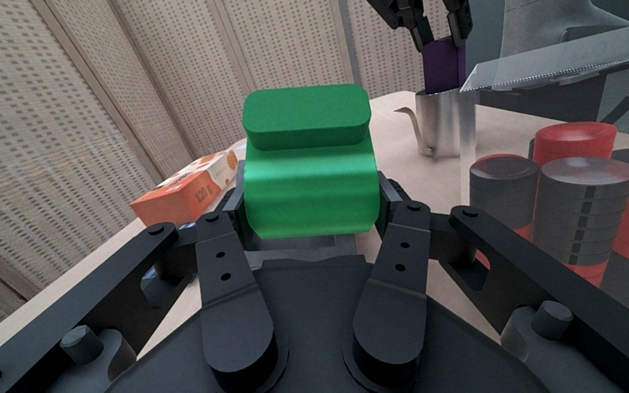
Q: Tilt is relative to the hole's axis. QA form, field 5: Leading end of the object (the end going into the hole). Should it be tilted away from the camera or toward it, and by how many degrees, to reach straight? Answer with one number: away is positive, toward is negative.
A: -3°
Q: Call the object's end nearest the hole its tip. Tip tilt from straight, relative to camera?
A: 3° away from the camera.
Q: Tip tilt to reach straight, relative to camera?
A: 3° toward the camera.
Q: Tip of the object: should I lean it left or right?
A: Left.
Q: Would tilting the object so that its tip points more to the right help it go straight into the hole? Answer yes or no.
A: no
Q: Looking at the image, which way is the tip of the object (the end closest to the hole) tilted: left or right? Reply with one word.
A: right
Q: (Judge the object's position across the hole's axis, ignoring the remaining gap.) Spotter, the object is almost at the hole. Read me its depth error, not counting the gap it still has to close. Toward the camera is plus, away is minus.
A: +5.6 mm
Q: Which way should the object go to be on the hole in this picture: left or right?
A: left
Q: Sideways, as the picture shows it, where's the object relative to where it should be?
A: Too far right
